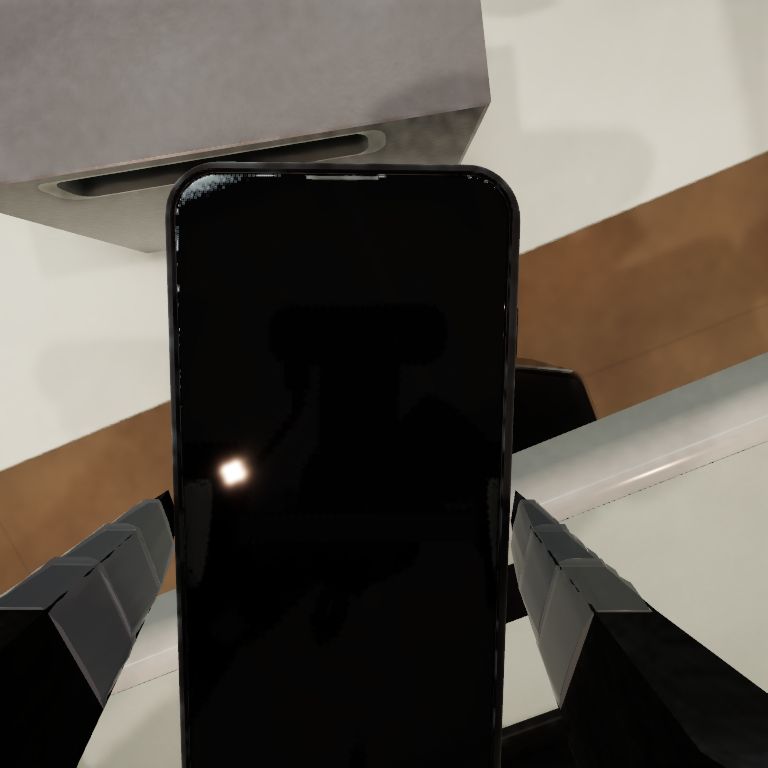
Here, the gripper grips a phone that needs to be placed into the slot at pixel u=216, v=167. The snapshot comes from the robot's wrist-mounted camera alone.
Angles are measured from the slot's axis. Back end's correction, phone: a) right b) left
a
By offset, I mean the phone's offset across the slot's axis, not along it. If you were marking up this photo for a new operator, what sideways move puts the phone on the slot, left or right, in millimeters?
Left, 30.7 mm
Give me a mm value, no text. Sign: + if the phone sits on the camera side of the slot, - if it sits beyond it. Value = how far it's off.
23.2
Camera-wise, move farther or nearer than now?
Farther
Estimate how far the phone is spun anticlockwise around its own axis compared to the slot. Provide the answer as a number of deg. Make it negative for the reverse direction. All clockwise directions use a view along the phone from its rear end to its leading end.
0
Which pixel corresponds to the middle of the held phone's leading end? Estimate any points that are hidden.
(344, 167)
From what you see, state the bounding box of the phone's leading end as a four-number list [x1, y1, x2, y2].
[190, 156, 494, 177]
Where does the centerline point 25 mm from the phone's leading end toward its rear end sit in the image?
(343, 278)
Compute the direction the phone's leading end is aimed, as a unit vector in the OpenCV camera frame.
[0.01, -1.00, -0.08]
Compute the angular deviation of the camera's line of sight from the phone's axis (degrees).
68
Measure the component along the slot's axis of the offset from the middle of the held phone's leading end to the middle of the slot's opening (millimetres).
10.9
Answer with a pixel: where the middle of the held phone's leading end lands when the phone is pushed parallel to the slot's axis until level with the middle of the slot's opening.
(336, 117)
